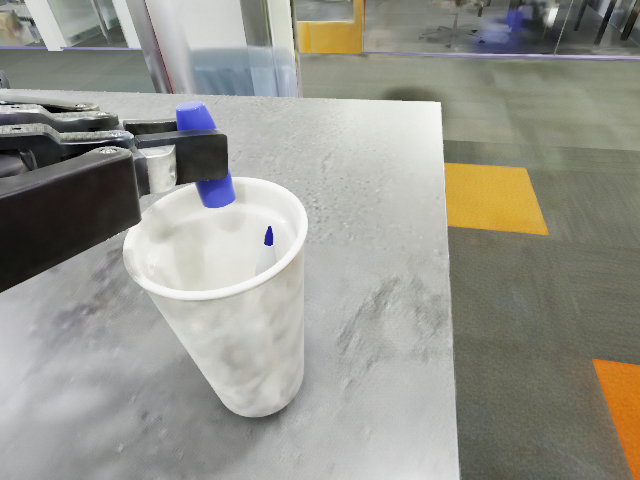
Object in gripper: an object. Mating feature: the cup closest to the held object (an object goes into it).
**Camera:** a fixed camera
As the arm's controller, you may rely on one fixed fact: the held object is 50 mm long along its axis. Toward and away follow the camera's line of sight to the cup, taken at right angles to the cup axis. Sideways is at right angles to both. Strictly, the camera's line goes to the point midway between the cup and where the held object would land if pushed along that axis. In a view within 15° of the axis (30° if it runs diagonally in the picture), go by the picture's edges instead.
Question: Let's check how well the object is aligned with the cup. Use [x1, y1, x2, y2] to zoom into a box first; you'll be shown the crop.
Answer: [40, 10, 370, 340]
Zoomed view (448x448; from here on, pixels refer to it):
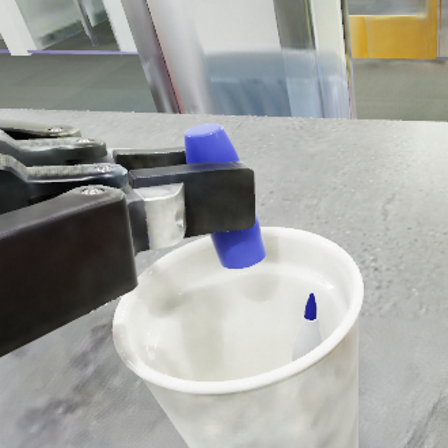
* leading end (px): (243, 257)
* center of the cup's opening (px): (240, 293)
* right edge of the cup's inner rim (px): (348, 265)
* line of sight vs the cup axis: 52.4 deg
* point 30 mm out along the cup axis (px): (220, 223)
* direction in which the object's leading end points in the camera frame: [0.10, 0.77, 0.63]
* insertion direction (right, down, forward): [0.05, 0.74, 0.67]
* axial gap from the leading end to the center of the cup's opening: 4 mm
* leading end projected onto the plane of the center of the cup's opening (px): (245, 265)
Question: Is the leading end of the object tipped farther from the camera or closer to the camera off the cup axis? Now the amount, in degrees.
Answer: closer, 3.9 deg
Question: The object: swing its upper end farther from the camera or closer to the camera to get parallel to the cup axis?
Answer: closer
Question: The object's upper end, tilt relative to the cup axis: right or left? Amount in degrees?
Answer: left, 2.0 deg
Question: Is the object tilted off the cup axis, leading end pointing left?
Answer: no
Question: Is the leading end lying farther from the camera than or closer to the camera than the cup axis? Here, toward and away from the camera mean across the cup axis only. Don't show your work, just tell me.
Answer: farther
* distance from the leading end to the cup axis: 17 mm
